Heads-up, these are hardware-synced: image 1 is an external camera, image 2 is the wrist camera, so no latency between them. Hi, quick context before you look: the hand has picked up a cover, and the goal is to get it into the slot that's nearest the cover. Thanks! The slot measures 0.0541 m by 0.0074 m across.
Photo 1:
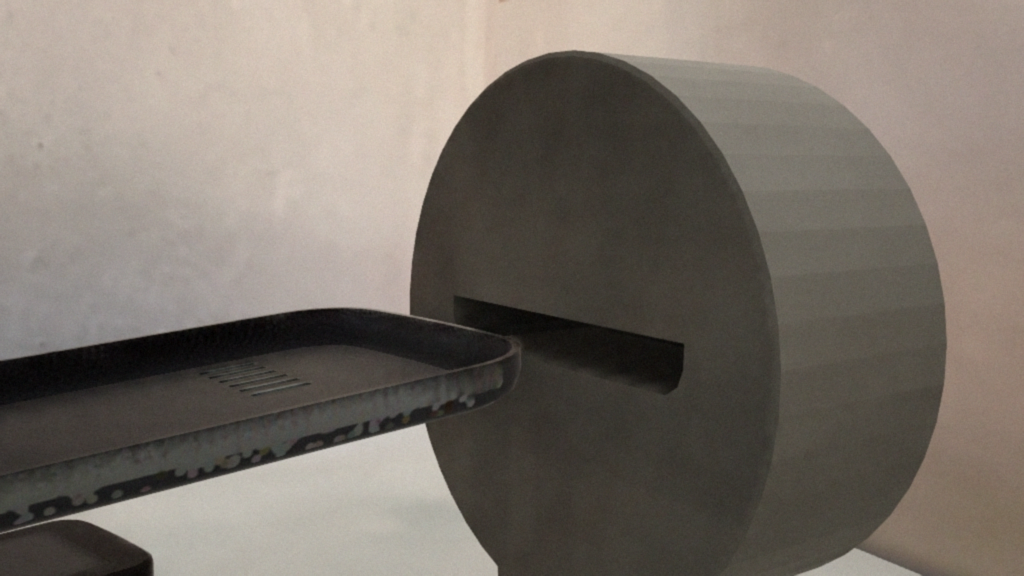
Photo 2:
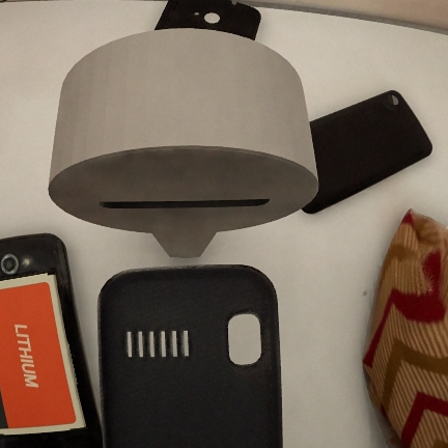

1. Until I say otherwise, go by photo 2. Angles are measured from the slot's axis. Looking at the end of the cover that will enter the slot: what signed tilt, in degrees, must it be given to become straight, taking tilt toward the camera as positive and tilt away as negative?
-5°
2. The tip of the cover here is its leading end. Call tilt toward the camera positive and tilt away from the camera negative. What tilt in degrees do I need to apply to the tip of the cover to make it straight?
-5°
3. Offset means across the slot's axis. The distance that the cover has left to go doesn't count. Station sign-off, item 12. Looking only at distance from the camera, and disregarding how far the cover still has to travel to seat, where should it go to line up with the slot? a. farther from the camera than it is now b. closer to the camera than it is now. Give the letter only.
a
